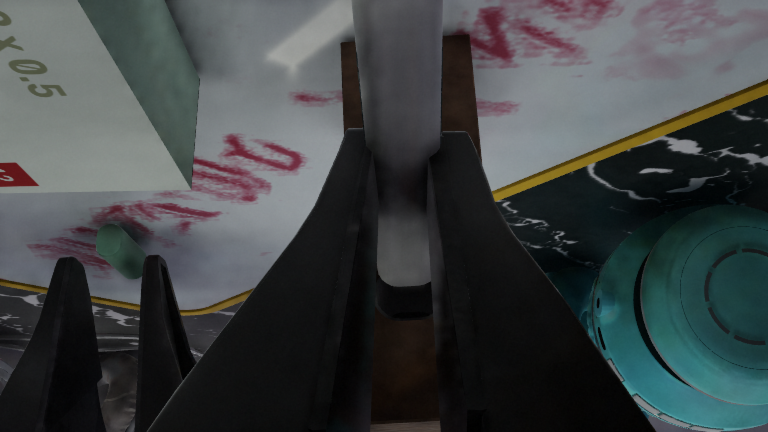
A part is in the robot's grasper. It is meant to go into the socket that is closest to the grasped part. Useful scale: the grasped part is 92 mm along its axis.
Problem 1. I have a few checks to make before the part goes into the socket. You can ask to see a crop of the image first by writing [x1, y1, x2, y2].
[300, 100, 550, 350]
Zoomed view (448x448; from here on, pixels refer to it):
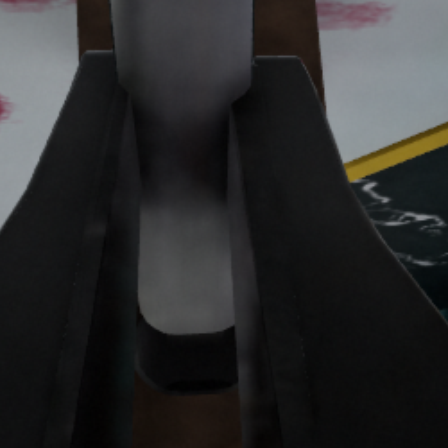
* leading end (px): (193, 302)
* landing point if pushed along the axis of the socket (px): (193, 305)

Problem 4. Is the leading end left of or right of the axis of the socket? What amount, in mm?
0.2 mm left
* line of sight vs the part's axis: 29°
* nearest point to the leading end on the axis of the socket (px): (196, 344)

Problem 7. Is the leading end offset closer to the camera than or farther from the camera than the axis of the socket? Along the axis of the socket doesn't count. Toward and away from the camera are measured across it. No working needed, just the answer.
farther

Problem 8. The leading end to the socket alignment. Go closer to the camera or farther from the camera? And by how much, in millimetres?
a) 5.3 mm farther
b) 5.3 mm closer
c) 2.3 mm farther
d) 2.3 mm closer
b

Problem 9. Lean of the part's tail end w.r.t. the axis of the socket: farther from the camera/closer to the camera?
farther
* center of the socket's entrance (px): (196, 346)
